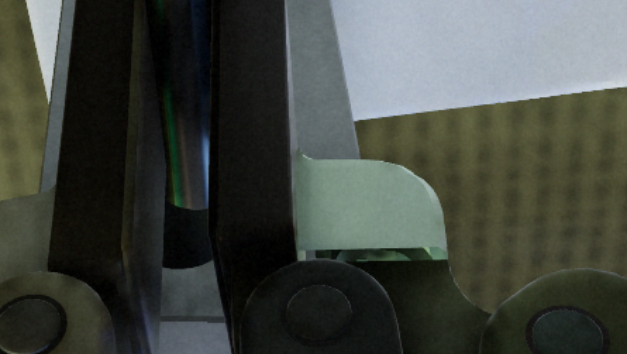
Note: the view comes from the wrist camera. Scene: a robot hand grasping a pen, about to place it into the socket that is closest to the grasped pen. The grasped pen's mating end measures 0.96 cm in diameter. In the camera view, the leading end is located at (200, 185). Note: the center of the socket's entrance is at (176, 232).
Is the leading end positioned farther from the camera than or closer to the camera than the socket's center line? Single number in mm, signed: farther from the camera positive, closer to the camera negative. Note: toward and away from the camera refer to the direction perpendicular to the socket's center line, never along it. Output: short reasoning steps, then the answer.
Leading end at (200, 185), socket at (176, 232)
Gap along the axis ≈ 10.8 mm
Pushed straight in, it lands at (195, 259)
Its miss has a component of 25.8 px closer to the camera
Scale that way ≈ 6.04 px/mm
Offset = 25.8 / 6.04 = 4.3 mm
Answer: -4.3

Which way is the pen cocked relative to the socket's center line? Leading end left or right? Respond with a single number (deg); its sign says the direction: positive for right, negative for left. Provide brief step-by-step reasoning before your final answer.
Leading end at (200, 185)
20 mm back along its center line: (185, 32)
If it were straight, that would be at (211, 33)
The difference has a component of 25.5 px left
At about 9.84 px/mm, that's 25.5 / 9.84 = 2.6 mm
Its rear end leans asin(2.6 / 20) = 7° that way, so its leading end points right
Answer: 7

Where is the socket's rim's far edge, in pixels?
(179, 198)

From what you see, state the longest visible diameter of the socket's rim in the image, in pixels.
103 px

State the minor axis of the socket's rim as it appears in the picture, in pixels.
70 px

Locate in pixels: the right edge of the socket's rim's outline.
(228, 235)
